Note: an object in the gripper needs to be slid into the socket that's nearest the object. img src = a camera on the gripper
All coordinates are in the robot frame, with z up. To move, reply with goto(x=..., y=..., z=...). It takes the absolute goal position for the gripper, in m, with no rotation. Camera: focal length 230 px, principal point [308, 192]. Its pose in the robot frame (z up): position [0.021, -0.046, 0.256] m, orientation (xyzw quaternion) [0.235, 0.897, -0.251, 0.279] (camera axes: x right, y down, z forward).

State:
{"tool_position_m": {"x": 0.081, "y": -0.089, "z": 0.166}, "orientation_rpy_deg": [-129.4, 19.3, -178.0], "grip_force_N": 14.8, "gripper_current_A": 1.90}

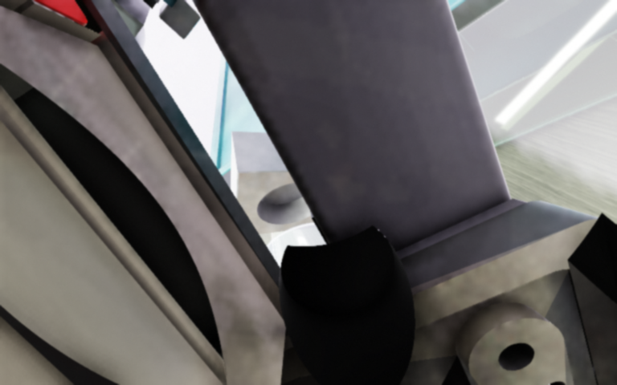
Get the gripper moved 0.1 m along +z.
goto(x=0.081, y=-0.089, z=0.266)
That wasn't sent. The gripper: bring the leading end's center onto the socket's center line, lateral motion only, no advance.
goto(x=0.086, y=-0.089, z=0.159)
